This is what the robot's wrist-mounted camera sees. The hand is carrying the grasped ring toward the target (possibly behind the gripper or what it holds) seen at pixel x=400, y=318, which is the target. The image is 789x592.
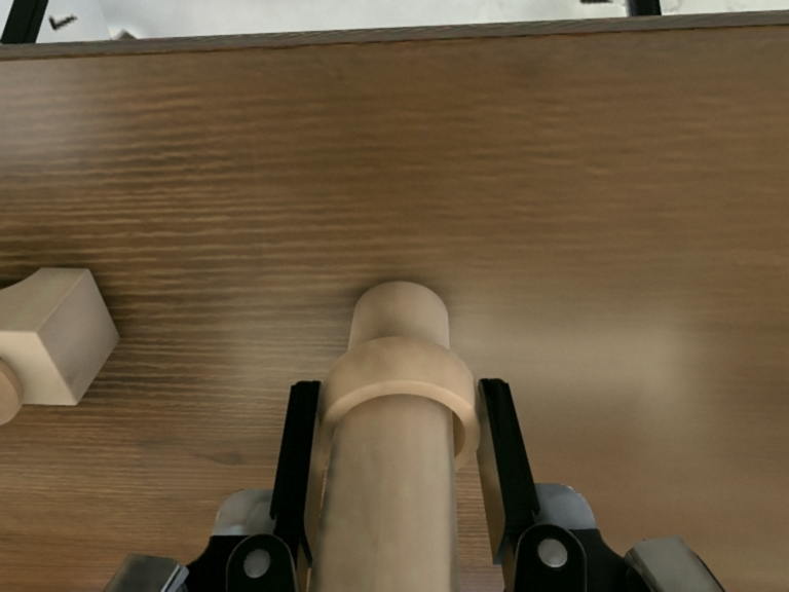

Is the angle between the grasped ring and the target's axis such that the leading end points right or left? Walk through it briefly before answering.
Leading end at (398, 391)
10 mm back along its center line: (399, 420)
If it were straight, that would be at (396, 421)
The difference has a component of 2.5 px right
At about 3.93 px/mm, that's 2.5 / 3.93 = 0.6 mm
Its tail end leans asin(0.6 / 10) = 3° that way, so its leading end points left
Answer: Left
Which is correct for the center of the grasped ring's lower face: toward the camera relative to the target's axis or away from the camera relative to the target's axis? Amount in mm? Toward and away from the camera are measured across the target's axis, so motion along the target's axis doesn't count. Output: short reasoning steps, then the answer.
Leading end at (398, 391), target at (400, 318)
Gap along the axis ≈ 29.5 mm
Pushed straight on, it lands at (402, 319)
Its miss has a component of 0.6 px away from the camera
Scale that way ≈ 2.42 px/mm
Offset = 0.6 / 2.42 = 0.2 mm
Answer: Away, 0.2 mm
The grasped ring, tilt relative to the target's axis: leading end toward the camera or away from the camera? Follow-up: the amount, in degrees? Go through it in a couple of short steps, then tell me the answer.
Leading end at (398, 391)
10 mm back along its center line: (399, 420)
If it were straight, that would be at (396, 421)
The difference has a component of 1.0 px toward the camera
At about 2.49 px/mm, that's 1.0 / 2.49 = 0.4 mm
Its tail end leans asin(0.4 / 10) = 2° that way, so its leading end points away from the camera
Answer: Away, 2 degrees
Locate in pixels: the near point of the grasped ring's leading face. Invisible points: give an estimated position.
(401, 334)
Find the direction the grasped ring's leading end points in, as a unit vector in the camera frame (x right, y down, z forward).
[-0.02, -0.60, 0.80]
